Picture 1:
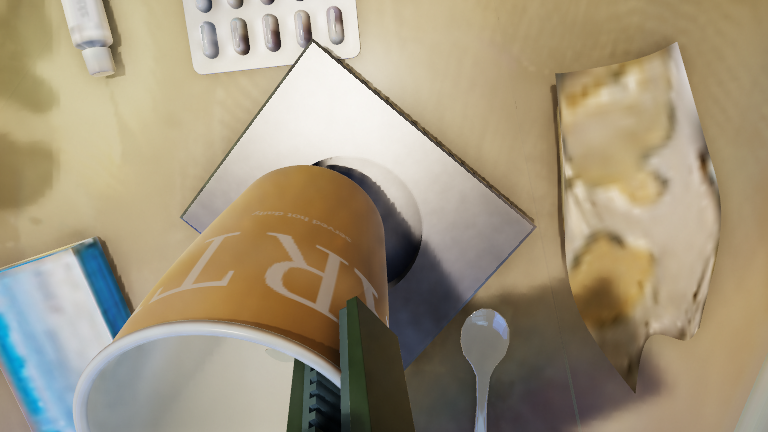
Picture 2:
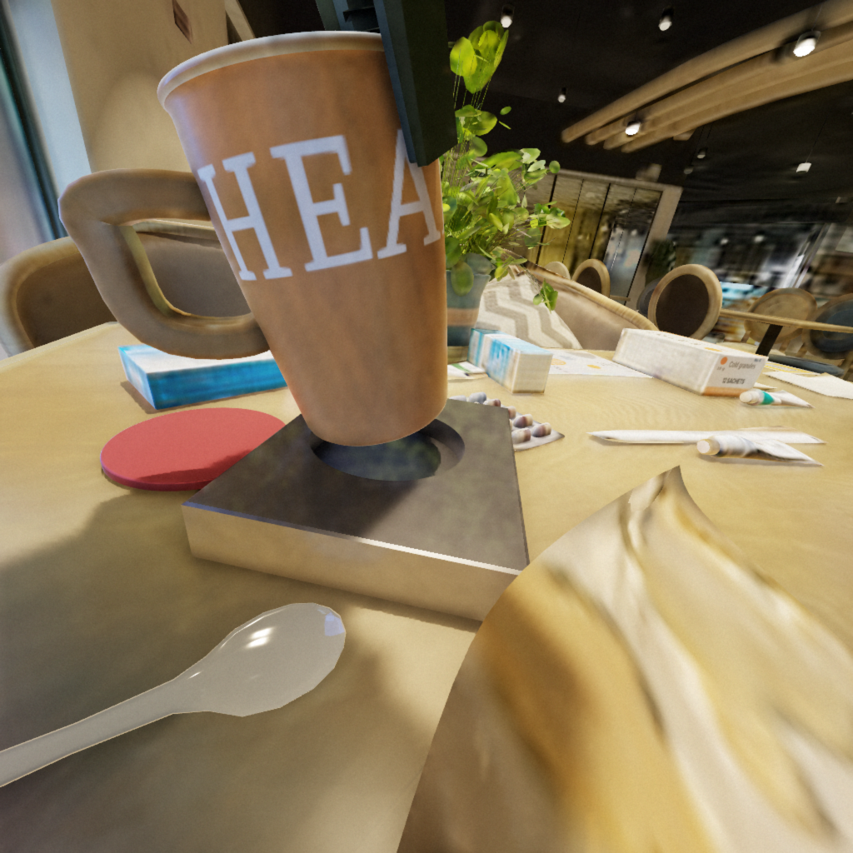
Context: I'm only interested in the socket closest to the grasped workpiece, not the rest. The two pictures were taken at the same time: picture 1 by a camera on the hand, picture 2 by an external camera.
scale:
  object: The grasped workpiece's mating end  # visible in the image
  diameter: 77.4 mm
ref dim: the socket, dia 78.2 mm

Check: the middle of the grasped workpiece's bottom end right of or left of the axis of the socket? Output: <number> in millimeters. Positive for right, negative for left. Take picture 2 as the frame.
-7
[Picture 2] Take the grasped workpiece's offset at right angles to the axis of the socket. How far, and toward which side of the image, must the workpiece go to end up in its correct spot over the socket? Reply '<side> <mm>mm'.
right 7mm
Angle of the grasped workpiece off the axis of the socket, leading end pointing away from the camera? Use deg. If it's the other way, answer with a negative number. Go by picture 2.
8
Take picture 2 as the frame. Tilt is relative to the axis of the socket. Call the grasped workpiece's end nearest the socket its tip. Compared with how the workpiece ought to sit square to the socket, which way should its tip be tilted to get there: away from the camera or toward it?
Toward it
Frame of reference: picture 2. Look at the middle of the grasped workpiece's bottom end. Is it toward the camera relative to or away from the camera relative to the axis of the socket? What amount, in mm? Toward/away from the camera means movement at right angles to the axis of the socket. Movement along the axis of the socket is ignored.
Away, 16 mm
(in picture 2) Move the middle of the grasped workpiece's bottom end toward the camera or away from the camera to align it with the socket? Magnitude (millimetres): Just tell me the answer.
Toward, 16 mm
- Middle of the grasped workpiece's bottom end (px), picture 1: (310, 232)
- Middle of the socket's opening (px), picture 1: (347, 230)
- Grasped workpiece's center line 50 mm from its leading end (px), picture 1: (288, 289)
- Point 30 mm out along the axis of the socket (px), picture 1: (339, 244)
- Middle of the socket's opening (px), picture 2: (389, 437)
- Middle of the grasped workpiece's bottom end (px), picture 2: (378, 406)
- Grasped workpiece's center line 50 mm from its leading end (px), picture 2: (356, 313)
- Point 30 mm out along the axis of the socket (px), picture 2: (393, 381)
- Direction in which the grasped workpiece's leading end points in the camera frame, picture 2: [0.13, 0.83, 0.55]
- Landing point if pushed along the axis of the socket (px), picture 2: (377, 423)
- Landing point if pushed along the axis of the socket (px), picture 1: (314, 227)
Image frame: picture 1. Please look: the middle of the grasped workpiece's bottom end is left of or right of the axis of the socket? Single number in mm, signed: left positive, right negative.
18
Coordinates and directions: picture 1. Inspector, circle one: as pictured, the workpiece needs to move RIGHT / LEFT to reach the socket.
Right
